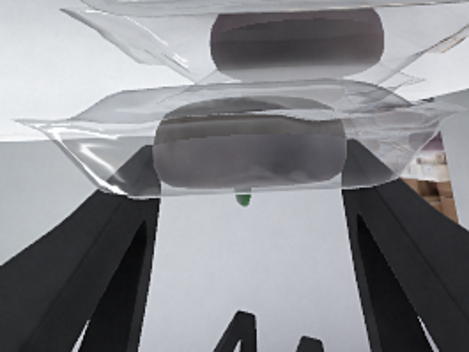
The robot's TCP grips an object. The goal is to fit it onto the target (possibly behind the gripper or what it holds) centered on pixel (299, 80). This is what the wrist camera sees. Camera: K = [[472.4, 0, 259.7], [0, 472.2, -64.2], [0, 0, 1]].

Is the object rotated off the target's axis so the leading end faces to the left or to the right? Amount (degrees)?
0°

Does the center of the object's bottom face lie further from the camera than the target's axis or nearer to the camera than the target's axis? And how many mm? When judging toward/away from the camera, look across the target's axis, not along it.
Unclear from this view: somewhere between 4.0 mm nearer and 8.0 mm further. A closer look or another angle would help.

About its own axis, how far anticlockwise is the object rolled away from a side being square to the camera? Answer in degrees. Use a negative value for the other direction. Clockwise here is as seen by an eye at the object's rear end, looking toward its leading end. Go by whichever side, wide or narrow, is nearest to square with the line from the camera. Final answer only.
2

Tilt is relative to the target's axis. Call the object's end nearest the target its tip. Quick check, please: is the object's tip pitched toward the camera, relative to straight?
No
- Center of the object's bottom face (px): (248, 101)
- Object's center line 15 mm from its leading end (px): (250, 175)
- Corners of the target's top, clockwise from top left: (178, 68), (435, 55), (380, 88), (210, 96)
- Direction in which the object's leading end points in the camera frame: [-0.04, -0.87, 0.48]
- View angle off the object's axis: 80°
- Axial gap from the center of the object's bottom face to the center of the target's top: 4.2 mm
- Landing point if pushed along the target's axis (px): (248, 82)
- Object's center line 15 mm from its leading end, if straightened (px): (250, 175)
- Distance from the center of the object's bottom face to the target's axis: 12.1 mm
